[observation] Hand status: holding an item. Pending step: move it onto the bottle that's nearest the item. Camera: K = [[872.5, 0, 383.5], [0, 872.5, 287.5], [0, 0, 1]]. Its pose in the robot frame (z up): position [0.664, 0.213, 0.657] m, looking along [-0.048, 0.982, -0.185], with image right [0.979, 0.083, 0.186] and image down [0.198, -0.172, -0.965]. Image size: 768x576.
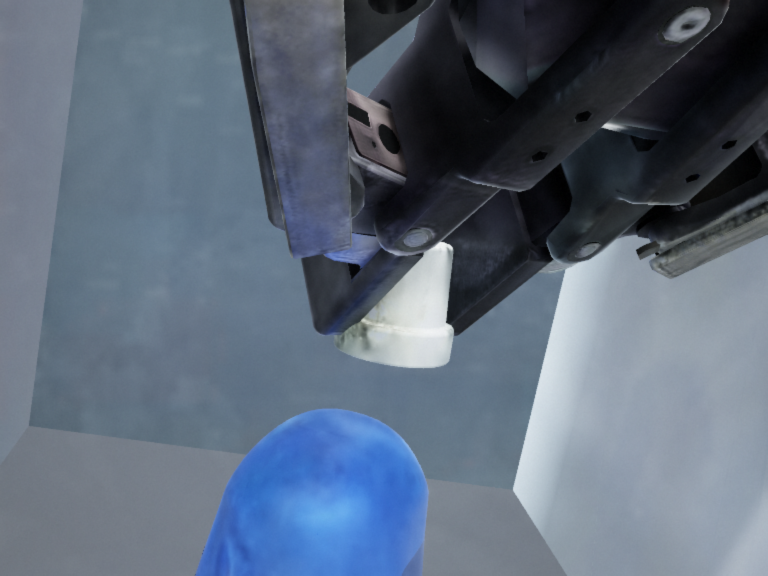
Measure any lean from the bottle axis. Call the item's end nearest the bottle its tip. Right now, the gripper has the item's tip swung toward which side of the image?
Right

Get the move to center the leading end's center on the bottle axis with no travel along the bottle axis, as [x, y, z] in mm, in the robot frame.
[-7.1, -9.4, 0.0]

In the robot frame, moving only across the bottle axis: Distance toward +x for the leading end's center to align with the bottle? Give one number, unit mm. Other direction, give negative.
-7.1

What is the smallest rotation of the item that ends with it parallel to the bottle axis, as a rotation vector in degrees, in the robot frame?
[2, 2, 0]

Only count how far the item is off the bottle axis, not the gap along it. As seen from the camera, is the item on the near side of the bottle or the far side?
far

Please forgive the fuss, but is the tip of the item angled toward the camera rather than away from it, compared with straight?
Yes

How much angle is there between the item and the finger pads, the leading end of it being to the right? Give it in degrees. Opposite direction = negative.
-1

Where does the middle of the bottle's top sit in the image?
(342, 418)

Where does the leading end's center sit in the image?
(391, 351)

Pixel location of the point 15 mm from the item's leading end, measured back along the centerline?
(401, 284)

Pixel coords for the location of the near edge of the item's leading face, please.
(389, 366)

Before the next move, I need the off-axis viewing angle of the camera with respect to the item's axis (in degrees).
77°

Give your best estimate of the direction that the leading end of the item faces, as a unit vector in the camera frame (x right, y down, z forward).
[-0.15, 0.98, 0.16]

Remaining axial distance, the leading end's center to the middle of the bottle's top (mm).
13.7 mm

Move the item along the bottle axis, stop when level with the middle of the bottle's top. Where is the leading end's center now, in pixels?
(379, 411)
